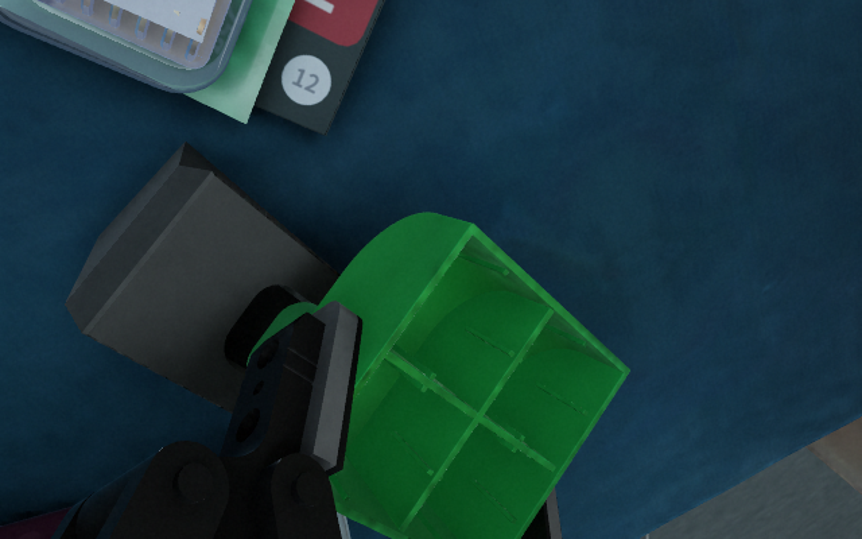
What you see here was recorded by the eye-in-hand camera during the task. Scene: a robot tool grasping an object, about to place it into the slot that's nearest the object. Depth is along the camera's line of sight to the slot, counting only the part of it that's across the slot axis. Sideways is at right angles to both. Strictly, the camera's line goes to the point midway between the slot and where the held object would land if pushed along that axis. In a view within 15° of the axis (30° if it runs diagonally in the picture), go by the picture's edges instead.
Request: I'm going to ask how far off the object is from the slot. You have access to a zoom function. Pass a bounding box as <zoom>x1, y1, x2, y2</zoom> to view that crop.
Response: <zoom>170, 99, 610, 539</zoom>
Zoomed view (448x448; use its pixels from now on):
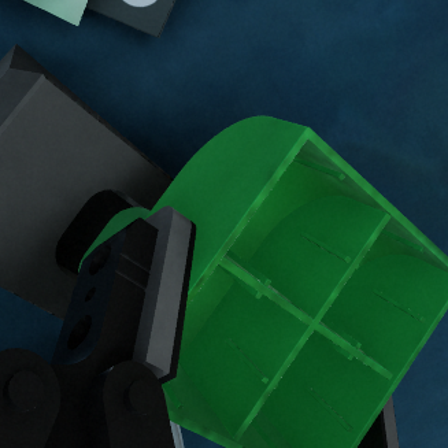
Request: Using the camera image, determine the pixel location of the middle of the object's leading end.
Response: (177, 287)
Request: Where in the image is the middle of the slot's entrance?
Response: (146, 267)
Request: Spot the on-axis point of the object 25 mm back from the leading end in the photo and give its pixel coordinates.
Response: (210, 323)
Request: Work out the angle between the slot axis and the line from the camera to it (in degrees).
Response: 33
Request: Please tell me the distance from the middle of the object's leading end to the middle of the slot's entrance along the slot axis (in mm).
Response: 20.1
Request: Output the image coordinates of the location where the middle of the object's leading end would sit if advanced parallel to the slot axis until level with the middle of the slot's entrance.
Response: (146, 267)
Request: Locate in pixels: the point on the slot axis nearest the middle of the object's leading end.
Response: (177, 287)
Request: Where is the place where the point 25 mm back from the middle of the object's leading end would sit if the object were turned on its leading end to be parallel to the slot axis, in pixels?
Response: (224, 318)
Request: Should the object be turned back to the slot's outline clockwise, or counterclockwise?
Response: clockwise
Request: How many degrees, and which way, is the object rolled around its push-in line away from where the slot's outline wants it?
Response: 2° counterclockwise.
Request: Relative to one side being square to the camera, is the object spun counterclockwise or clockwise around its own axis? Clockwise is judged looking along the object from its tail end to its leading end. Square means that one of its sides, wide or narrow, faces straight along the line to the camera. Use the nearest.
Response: counterclockwise
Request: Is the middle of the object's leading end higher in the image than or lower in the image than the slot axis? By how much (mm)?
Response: 0.1 mm higher
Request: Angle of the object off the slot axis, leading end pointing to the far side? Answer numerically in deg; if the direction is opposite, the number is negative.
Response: +7
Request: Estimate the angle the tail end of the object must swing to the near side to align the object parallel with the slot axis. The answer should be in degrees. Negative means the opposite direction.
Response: -7
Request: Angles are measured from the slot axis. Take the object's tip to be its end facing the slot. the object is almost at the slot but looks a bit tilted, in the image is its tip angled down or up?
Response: its tip is angled up.
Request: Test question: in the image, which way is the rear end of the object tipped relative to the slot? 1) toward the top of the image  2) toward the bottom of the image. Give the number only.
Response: 2
